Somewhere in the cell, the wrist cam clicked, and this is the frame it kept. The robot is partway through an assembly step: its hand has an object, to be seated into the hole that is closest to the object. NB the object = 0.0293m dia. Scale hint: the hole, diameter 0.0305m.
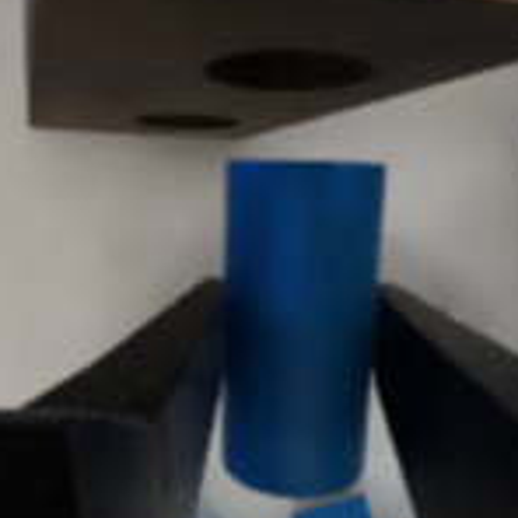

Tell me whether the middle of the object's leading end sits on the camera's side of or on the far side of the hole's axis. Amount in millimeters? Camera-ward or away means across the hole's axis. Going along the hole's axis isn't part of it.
Can't tell exactly from this view: probably between 5.0 mm to the camera's side and 6.0 mm to the far side. A closer look or another angle would help.
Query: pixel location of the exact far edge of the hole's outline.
[289, 91]
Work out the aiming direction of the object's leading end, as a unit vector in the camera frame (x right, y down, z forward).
[0.03, -0.98, -0.21]
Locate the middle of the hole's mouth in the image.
[288, 73]
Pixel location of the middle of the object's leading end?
[305, 161]
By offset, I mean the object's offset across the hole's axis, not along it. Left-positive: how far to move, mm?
3.5 mm
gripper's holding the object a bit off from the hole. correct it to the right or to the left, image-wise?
to the left
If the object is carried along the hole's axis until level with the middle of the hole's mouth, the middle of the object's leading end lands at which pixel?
[307, 74]
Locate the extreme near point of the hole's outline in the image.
[287, 50]
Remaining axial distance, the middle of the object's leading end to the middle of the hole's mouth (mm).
15.3 mm
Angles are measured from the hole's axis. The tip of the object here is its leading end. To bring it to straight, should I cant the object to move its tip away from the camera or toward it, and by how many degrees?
Tip away from the camera, 3.6°
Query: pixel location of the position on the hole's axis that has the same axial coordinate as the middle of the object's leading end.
[286, 161]
